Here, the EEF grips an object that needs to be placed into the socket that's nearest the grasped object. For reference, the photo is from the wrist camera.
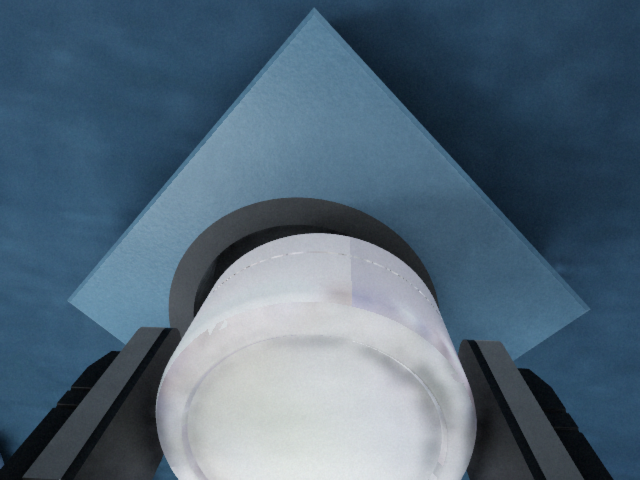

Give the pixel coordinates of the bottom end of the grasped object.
[320, 342]

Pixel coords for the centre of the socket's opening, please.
[301, 328]

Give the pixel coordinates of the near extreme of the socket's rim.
[316, 226]

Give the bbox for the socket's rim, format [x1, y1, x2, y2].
[194, 224, 412, 413]

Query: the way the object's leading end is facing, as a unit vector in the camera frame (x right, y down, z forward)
[0.05, -0.37, 0.93]

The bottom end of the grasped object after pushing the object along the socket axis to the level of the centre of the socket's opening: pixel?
[324, 310]

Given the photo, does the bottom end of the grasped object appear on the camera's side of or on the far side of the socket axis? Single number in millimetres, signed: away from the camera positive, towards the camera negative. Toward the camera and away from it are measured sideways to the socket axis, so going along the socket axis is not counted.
-7

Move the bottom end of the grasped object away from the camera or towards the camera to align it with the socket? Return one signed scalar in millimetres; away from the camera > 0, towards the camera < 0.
7

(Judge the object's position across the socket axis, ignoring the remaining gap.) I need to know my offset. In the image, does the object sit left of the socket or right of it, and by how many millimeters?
Right of it, 6 mm
